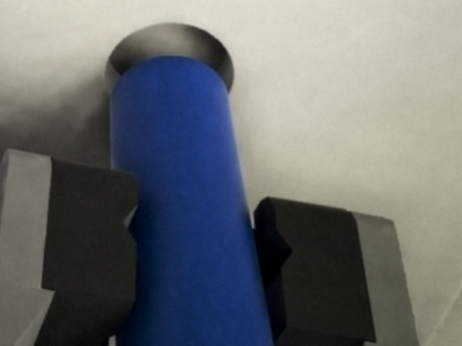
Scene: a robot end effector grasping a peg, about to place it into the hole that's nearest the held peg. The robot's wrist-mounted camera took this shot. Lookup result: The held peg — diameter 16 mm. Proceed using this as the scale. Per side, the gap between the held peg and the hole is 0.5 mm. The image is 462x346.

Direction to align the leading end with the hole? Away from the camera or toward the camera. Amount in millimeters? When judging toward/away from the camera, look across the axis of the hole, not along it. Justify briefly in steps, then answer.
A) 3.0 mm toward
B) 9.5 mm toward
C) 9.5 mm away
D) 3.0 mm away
Leading end at x=168, y=101, hole at x=169, y=76
Gap along the axis ≈ 1.6 mm
Pushed straight in, it lands at x=168, y=94
Its miss has a component of 17.6 px away from the camera
Scale that way ≈ 5.88 px/mm
Offset = 17.6 / 5.88 = 3.0 mm
Final answer: A

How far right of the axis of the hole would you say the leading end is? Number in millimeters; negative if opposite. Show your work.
Leading end at x=168, y=101, hole at x=169, y=76
Gap along the axis ≈ 1.6 mm
Pushed straight in, it lands at x=168, y=94
Its miss has a component of 1.7 px left
Scale that way ≈ 7.37 px/mm
Offset = 1.7 / 7.37 = 0.2 mm
Final answer: -0.2

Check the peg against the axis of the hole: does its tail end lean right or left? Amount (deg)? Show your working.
Leading end at x=168, y=101
30 mm back along its center line: x=186, y=272
If it were straight, that would be at x=179, y=273
The difference has a component of 7.4 px right
At about 9.07 px/mm, that's 7.4 / 9.07 = 0.8 mm
Its tail end leans asin(0.8 / 30) = 2° that way, so its leading end points left
Final answer: Right, 2°
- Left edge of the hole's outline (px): x=105, y=80
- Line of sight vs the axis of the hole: 37°
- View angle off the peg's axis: 39°
